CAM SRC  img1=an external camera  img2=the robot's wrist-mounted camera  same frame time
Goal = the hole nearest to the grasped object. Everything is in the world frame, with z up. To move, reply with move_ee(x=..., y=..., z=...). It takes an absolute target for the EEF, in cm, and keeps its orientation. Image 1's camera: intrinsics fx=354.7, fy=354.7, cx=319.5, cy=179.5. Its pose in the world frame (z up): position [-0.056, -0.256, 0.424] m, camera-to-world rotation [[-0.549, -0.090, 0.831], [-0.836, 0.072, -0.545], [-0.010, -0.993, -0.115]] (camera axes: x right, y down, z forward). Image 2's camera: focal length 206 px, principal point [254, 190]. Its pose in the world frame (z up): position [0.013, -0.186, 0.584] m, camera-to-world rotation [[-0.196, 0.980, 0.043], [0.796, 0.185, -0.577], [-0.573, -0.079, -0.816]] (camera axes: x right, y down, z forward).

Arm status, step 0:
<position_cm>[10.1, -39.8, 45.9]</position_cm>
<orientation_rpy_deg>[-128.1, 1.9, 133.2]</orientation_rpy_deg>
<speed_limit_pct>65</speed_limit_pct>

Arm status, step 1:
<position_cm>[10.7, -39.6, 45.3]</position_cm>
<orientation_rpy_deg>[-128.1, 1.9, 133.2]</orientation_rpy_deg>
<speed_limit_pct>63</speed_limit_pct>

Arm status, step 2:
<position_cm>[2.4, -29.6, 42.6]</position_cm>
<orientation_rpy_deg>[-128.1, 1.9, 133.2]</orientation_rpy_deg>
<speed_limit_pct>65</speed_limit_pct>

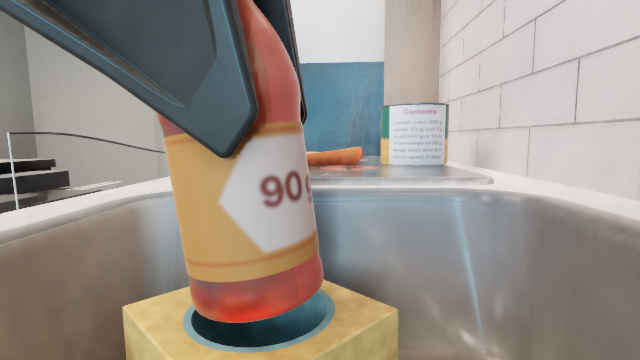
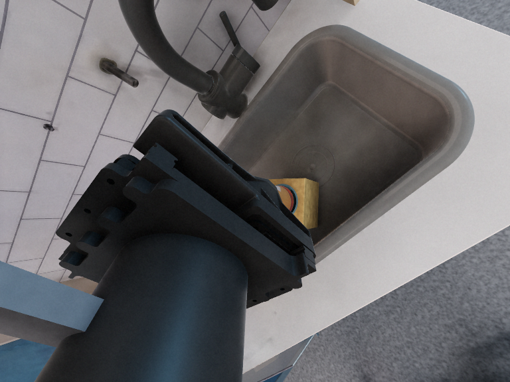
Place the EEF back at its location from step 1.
move_ee(x=10.7, y=-39.6, z=45.3)
